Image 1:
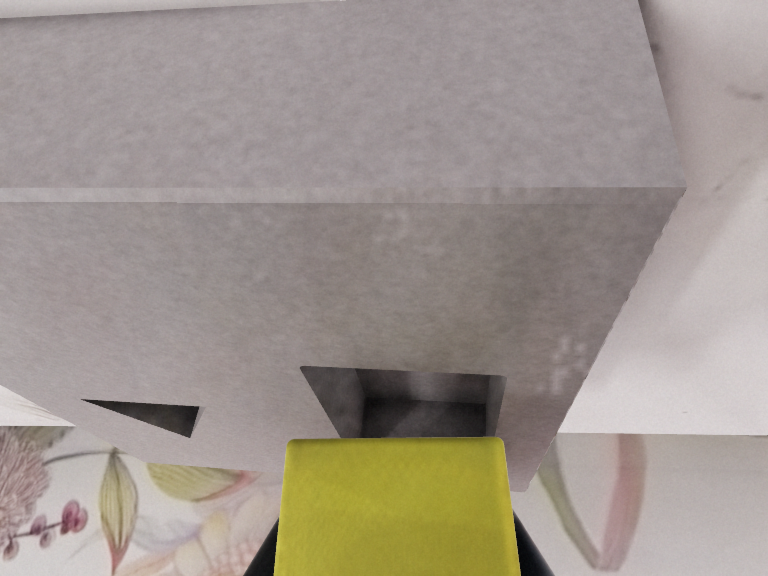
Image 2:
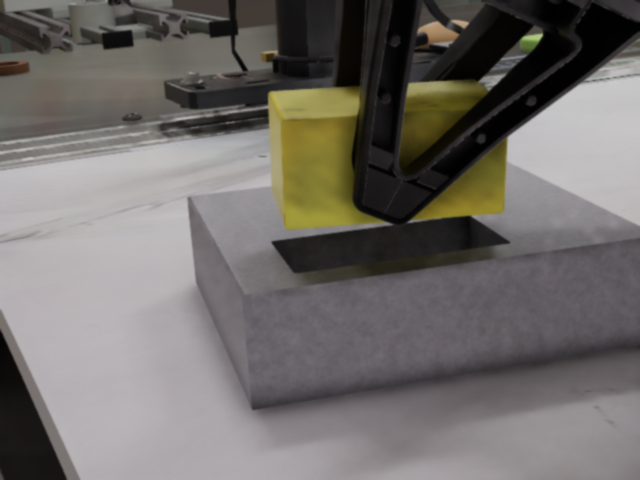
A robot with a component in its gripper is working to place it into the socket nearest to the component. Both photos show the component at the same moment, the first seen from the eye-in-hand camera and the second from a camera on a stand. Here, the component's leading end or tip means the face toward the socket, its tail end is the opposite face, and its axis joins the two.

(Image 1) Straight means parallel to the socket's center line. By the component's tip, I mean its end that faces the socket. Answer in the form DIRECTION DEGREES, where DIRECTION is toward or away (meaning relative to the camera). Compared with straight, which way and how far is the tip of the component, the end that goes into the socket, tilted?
away 2

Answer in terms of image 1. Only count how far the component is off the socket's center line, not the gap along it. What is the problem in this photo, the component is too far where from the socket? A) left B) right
A

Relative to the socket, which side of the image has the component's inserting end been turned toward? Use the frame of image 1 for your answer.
Left

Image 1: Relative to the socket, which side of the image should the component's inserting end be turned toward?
Right

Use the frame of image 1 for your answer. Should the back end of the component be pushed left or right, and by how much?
Left, 6°
